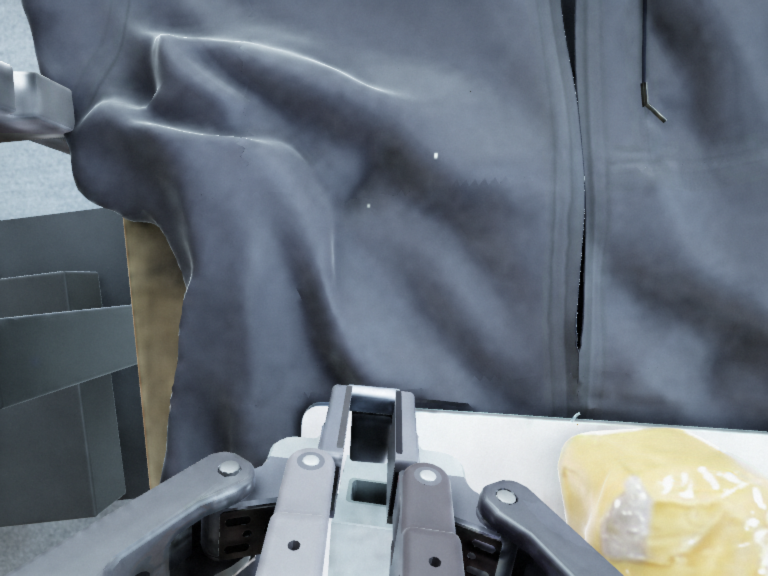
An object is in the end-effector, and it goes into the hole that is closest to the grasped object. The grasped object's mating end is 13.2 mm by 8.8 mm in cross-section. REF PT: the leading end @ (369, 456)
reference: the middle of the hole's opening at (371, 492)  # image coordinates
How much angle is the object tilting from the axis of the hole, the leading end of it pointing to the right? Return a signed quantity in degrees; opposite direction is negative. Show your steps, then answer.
Leading end at (369, 456)
20 mm back along its center line: (373, 405)
If it were straight, that would be at (373, 406)
The difference has a component of 0.6 px to the left
At about 3.09 px/mm, that's 0.6 / 3.09 = 0.2 mm
Its rear end leans asin(0.2 / 20) = 1° that way, so its leading end points to the right
Answer: 1

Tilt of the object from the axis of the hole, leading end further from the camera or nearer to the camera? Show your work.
Leading end at (369, 456)
20 mm back along its center line: (373, 405)
If it were straight, that would be at (373, 406)
The difference has a component of 1.3 px further from the camera
At about 1.8 px/mm, that's 1.3 / 1.8 = 0.7 mm
Its rear end leans asin(0.7 / 20) = 2° that way, so its leading end points nearer to the camera
Answer: nearer

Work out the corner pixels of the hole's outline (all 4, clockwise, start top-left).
(353, 479), (393, 484), (391, 506), (348, 500)

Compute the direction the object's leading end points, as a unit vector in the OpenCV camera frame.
[-0.08, 0.94, 0.34]

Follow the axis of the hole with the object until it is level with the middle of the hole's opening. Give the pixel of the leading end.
(365, 492)
